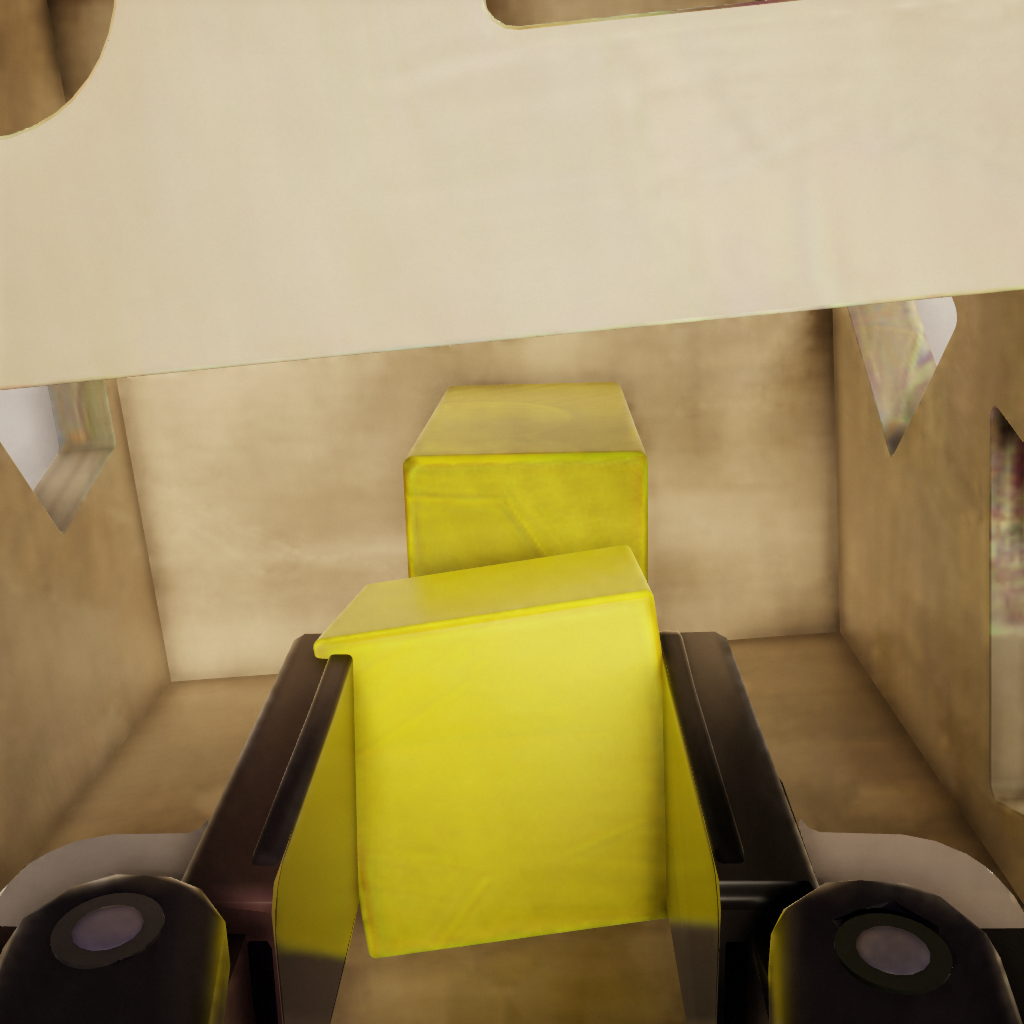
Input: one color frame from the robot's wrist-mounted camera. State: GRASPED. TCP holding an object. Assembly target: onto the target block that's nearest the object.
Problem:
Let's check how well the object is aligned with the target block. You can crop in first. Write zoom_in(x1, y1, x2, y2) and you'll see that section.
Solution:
zoom_in(230, 400, 830, 1000)
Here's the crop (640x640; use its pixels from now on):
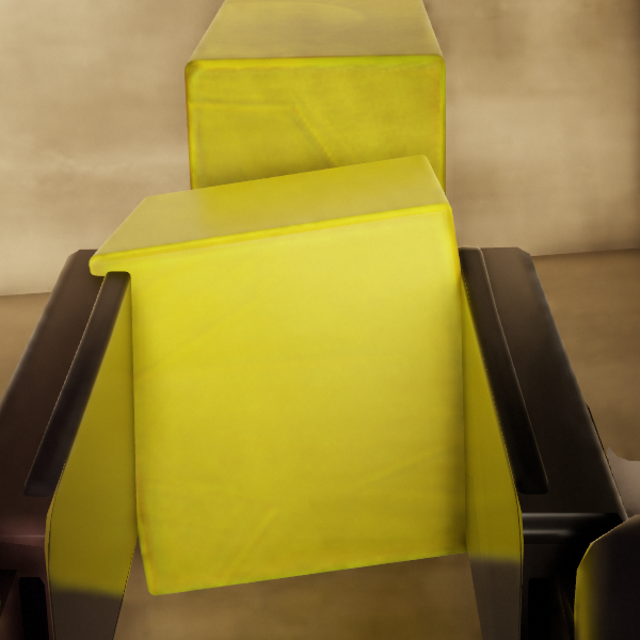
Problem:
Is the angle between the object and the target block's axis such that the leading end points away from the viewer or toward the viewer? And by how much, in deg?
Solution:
away, 8 degrees
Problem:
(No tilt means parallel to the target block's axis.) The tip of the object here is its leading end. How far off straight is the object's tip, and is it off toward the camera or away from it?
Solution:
8°, away from the camera
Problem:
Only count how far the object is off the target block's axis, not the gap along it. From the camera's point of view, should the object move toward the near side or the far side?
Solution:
Toward the near side.
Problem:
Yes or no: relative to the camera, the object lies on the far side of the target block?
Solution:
Yes
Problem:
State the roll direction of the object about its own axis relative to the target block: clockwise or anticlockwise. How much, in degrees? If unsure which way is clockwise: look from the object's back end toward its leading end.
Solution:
anticlockwise, 8 degrees
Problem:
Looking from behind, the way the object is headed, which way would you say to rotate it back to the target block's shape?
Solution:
Clockwise.
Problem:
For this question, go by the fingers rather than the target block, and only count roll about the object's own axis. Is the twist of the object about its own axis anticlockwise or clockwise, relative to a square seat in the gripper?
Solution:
anticlockwise
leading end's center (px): (305, 311)
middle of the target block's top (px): (317, 184)
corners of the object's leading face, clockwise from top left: (142, 196), (426, 152), (467, 425), (189, 465)
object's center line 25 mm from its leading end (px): (297, 393)
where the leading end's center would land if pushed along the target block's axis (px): (309, 258)
